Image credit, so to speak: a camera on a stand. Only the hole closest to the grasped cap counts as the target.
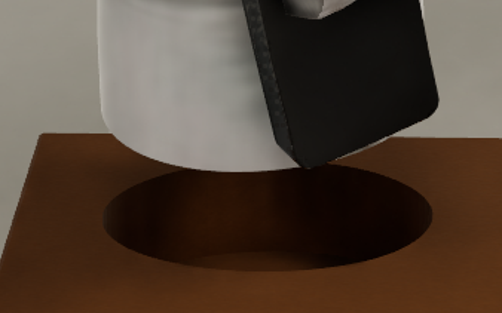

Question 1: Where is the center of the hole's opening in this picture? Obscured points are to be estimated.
[266, 213]
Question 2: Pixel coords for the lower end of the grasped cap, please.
[262, 94]
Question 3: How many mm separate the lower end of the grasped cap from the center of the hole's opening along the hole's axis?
18 mm
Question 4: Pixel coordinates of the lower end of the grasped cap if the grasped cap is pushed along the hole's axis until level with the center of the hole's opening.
[262, 219]
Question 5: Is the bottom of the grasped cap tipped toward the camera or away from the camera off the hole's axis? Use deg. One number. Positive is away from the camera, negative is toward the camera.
11
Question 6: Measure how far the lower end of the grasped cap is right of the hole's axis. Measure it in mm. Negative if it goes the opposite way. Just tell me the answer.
-1
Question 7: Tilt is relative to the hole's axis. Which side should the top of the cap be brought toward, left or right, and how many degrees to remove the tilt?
Right, 3°
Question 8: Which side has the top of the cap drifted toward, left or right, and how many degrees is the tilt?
Left, 3°
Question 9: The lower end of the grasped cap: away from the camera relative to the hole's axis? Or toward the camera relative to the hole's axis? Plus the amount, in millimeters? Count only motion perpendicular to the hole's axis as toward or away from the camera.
toward, 2 mm
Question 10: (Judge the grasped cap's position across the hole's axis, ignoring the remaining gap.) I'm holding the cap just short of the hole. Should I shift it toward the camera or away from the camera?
I should shift it away from the camera.
